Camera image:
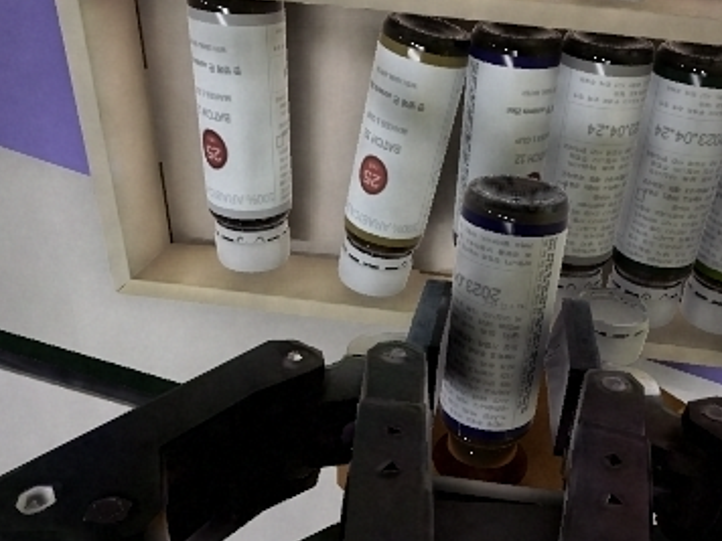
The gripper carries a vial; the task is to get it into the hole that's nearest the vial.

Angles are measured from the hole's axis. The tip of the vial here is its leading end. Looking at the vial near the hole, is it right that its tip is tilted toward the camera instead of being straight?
Yes
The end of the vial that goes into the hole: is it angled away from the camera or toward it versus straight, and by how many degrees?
Toward the camera, 5°
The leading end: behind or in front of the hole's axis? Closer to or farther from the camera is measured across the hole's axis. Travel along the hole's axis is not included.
Behind
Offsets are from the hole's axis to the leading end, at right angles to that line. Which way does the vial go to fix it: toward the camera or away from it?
Toward the camera, 4 mm.
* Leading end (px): [481, 445]
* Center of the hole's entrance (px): [480, 457]
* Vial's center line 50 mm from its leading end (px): [506, 272]
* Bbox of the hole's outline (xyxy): [432, 425, 527, 493]
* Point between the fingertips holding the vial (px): [498, 322]
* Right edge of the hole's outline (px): [528, 465]
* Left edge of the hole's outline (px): [433, 450]
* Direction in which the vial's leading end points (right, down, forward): [-0.10, 0.89, 0.45]
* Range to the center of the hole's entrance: 19.0 cm
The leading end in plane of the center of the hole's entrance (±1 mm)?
Yes
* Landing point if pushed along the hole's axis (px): [481, 448]
